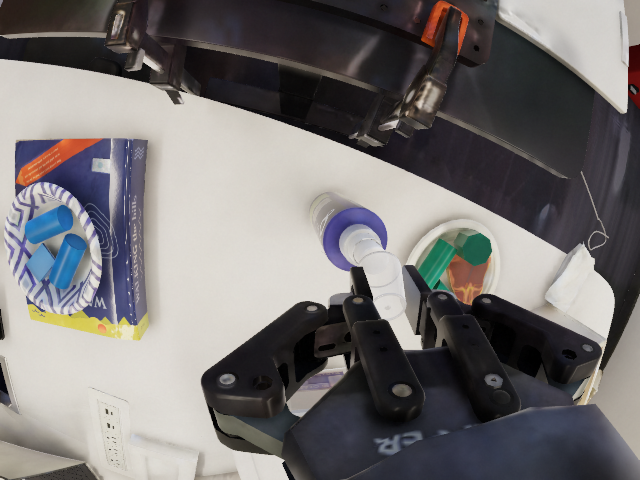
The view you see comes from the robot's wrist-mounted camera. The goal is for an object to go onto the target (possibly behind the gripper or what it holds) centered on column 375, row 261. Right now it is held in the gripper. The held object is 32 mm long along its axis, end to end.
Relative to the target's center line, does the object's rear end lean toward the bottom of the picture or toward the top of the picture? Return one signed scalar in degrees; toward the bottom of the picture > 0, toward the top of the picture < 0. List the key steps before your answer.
Leading end at (378, 269)
30 mm back along its center line: (387, 306)
If it were straight, that would be at (396, 289)
The difference has a component of 17.2 px toward the bottom of the picture
At about 1.88 px/mm, that's 17.2 / 1.88 = 9.1 mm
Its rear end leans asin(9.1 / 30) = 18° that way, so its leading end points toward the top of the picture
Answer: 18

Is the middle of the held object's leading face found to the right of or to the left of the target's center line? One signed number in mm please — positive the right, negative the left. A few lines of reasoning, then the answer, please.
Leading end at (378, 269), target at (375, 261)
Gap along the axis ≈ 13.1 mm
Pushed straight on, it lands at (372, 262)
Its miss has a component of 2.8 px to the left
Scale that way ≈ 1.6 px/mm
Offset = 2.8 / 1.6 = 1.7 mm
Answer: -1.7

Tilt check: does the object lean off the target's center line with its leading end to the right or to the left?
Right
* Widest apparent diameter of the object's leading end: 46 px
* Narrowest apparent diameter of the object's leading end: 36 px
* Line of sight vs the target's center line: 24°
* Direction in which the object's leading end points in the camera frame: [0.00, -0.52, 0.85]
